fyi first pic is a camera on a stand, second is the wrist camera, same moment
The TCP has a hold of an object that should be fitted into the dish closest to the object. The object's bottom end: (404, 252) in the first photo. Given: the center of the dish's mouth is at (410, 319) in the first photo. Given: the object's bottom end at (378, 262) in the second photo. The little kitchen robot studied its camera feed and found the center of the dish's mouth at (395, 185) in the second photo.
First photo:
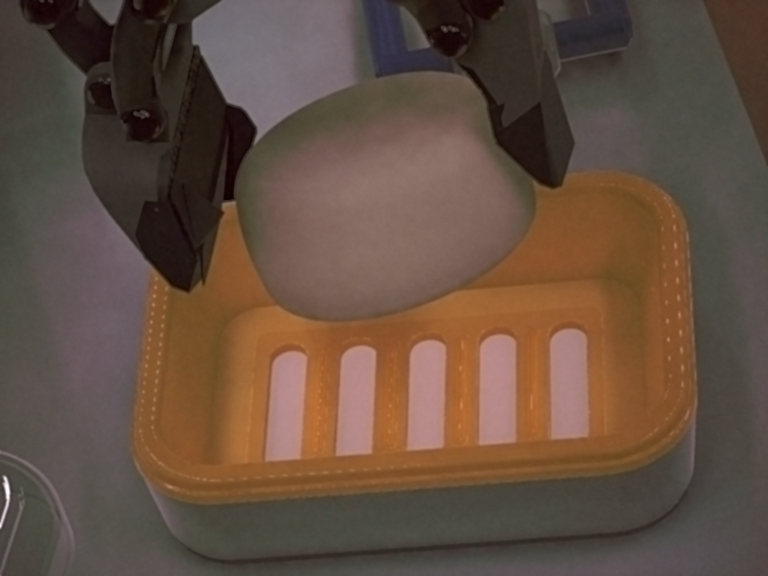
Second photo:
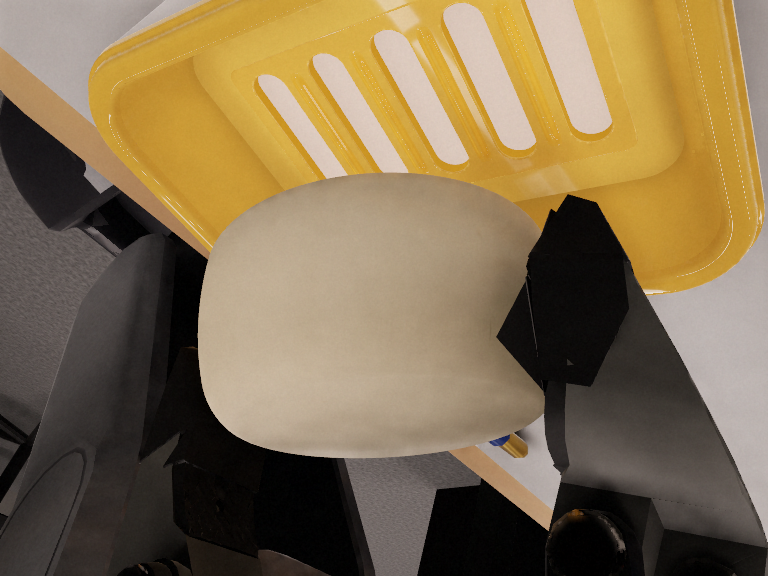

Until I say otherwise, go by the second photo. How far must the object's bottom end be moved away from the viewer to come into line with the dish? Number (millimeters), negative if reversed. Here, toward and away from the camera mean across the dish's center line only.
-4.0

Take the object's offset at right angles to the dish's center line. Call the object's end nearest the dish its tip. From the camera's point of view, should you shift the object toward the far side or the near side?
The near side

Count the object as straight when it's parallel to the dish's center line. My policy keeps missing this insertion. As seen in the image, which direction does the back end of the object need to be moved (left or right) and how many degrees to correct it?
Left, 20 degrees

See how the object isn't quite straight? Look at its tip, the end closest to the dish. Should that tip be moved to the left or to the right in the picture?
Right

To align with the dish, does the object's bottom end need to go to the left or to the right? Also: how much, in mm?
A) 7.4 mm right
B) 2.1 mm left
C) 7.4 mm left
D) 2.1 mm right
B

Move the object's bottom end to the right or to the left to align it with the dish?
Left

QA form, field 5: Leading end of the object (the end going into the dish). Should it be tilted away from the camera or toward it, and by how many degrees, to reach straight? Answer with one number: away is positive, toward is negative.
6°

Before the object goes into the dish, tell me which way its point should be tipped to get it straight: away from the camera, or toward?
Away
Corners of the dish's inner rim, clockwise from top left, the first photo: (176, 219), (657, 176), (670, 429), (148, 470)
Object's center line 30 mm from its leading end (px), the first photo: (363, 140)
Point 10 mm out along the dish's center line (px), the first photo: (404, 289)
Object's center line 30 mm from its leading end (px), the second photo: (386, 408)
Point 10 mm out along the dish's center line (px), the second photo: (382, 219)
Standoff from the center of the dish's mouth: 17.8 mm
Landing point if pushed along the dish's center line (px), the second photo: (400, 201)
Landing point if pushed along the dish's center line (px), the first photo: (415, 305)

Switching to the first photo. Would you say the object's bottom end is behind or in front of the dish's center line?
Behind

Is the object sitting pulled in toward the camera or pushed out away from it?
Pushed out away from the camera, 4.2 mm.
